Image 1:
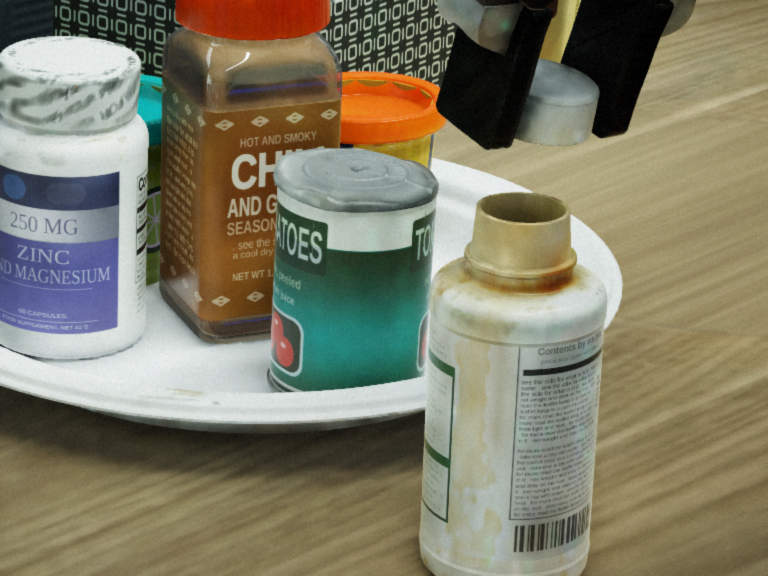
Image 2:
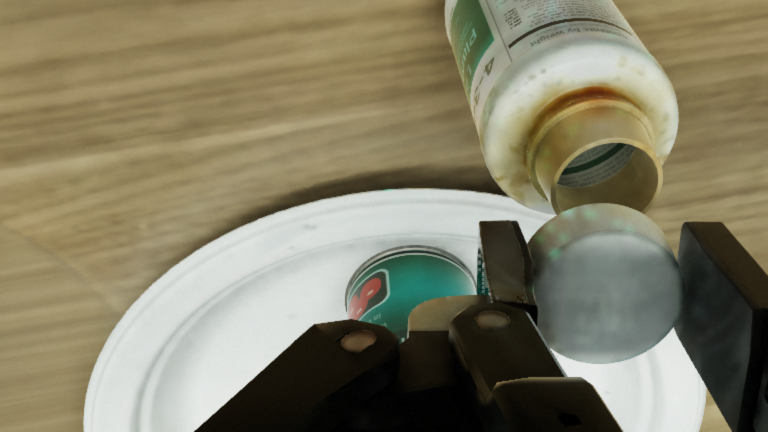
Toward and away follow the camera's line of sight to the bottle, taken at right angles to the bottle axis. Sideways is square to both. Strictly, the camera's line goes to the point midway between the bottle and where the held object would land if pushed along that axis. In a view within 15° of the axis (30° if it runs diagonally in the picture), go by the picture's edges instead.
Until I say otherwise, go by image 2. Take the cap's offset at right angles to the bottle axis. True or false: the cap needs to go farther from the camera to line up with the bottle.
False
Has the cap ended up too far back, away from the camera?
Yes
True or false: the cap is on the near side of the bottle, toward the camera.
False
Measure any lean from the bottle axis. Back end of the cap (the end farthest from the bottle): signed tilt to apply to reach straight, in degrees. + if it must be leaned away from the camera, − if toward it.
10°
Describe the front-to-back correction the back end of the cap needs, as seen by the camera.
Leaning away from the camera
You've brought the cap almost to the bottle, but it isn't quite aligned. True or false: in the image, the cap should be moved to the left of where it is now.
False
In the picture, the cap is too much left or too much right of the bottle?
Too much left
